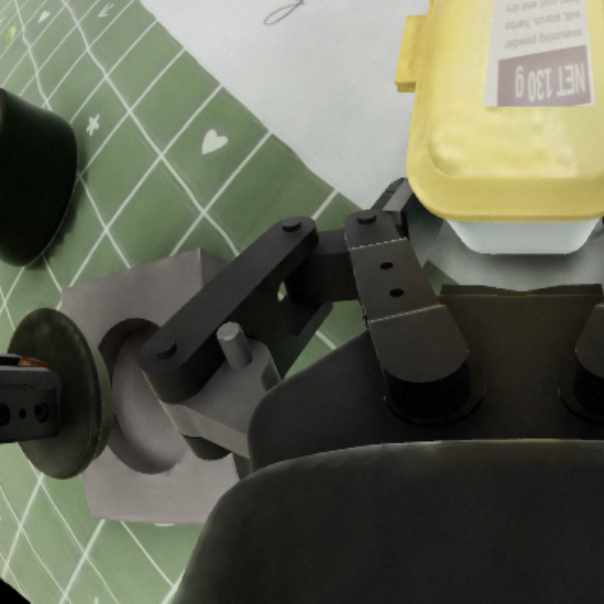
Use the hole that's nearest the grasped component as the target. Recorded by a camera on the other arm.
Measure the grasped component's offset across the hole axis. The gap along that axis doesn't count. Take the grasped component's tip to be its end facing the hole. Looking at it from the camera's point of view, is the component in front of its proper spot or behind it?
behind
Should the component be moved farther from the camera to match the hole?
No
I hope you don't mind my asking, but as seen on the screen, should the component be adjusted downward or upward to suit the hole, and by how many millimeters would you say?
Upward, 2 mm
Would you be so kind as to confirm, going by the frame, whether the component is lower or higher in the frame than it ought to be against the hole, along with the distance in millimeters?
Lower, 2 mm
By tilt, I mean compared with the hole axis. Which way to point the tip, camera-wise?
Toward the camera.
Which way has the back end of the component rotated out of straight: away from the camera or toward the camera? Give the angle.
Toward the camera, 2°
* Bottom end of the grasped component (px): [71, 395]
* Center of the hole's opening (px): [136, 395]
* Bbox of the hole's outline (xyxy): [90, 317, 194, 474]
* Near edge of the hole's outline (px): [193, 397]
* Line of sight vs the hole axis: 45°
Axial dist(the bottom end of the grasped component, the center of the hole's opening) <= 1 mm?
No
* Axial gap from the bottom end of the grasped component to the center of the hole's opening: 28 mm
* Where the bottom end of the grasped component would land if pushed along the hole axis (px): [121, 399]
